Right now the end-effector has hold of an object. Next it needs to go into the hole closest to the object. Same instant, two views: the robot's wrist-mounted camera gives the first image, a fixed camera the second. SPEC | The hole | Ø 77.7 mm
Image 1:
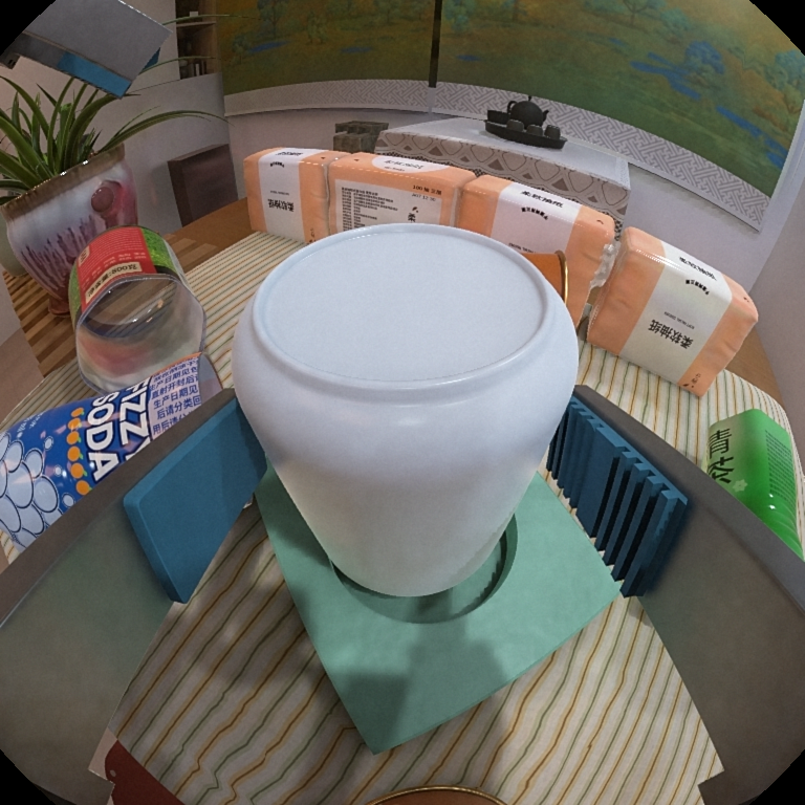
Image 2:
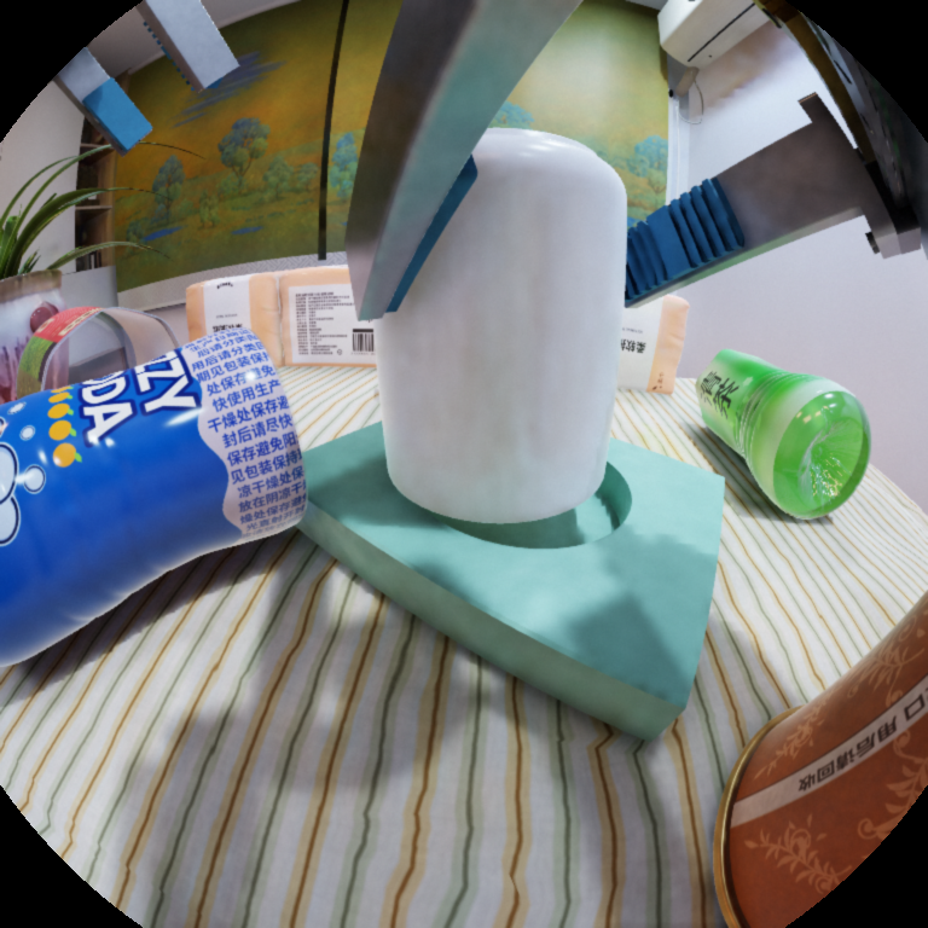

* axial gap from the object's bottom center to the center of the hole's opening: 3.7 mm
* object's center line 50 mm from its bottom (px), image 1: [406, 428]
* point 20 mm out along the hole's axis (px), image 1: [429, 506]
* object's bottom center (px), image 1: [408, 503]

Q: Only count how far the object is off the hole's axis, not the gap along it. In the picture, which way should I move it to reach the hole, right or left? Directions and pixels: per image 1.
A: right

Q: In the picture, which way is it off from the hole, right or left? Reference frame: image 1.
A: left
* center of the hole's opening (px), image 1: [423, 526]

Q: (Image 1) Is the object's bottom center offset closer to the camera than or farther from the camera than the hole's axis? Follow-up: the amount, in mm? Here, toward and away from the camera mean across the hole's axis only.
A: farther, 6.8 mm
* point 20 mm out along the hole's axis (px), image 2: [529, 420]
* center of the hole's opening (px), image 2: [521, 474]
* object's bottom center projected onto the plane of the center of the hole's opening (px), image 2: [495, 466]

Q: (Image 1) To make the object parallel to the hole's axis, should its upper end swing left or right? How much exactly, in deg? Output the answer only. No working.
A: right, 5°
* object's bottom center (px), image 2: [496, 457]
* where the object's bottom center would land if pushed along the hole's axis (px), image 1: [408, 507]

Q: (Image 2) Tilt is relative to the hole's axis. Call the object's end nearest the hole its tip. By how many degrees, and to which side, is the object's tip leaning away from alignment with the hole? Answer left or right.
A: 4 degrees, right

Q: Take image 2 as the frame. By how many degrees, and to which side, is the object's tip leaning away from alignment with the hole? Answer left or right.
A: 4 degrees, right

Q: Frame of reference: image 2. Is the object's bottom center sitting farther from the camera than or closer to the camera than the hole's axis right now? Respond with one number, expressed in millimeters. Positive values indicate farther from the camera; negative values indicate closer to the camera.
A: 3.4

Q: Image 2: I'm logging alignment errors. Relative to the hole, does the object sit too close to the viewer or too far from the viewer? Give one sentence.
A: It sits too far from the viewer.
